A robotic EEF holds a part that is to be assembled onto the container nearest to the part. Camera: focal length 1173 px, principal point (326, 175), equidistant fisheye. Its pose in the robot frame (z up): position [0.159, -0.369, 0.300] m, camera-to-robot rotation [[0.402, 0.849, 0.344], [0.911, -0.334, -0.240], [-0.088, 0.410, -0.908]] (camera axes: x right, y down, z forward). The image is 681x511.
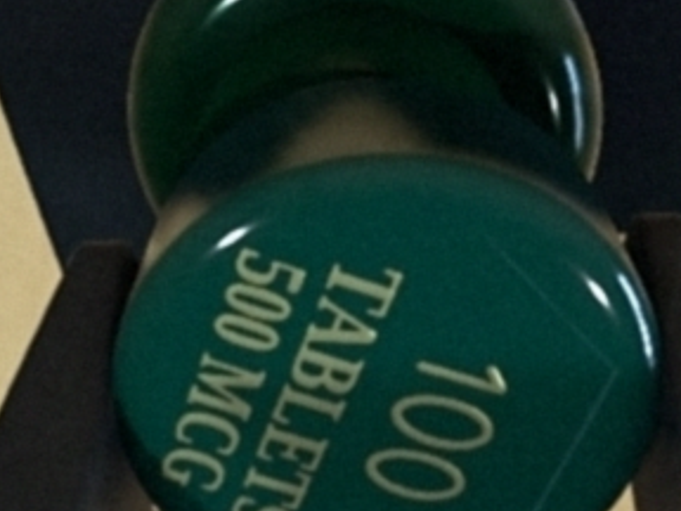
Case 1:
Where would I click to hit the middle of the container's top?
(343, 240)
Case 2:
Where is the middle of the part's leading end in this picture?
(383, 298)
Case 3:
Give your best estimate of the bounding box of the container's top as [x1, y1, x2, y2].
[166, 68, 526, 389]
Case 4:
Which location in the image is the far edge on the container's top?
(326, 389)
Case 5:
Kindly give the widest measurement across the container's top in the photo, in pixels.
364 px
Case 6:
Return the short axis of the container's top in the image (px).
319 px
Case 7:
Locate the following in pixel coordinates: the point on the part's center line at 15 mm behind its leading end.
(388, 402)
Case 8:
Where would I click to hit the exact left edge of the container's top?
(163, 217)
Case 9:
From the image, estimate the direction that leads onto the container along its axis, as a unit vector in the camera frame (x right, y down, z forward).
[0.09, -0.41, 0.91]
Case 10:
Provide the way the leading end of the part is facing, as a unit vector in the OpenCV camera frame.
[0.02, -0.41, 0.91]
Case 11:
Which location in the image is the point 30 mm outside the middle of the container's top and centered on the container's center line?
(307, 457)
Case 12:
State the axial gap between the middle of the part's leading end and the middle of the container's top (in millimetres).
4.2 mm
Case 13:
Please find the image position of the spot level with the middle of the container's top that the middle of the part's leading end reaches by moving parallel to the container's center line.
(385, 274)
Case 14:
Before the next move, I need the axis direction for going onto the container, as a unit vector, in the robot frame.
[0.00, 0.00, -1.00]
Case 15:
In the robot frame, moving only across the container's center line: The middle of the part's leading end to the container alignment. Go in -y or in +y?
-y
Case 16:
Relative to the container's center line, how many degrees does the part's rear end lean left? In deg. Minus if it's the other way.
-4
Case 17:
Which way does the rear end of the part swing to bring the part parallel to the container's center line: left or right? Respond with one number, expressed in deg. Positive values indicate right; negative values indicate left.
-4
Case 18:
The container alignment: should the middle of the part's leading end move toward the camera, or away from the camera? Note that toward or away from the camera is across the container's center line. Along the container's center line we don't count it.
Toward
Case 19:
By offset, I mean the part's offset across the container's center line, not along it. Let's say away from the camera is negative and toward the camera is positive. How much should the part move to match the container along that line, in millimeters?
+2.8 mm
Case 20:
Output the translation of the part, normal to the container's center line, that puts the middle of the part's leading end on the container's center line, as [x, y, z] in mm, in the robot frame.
[-4.3, -2.1, 0.0]
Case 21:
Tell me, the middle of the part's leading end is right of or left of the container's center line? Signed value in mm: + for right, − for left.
3.9
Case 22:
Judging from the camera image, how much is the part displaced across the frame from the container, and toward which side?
3.9 mm toward the right
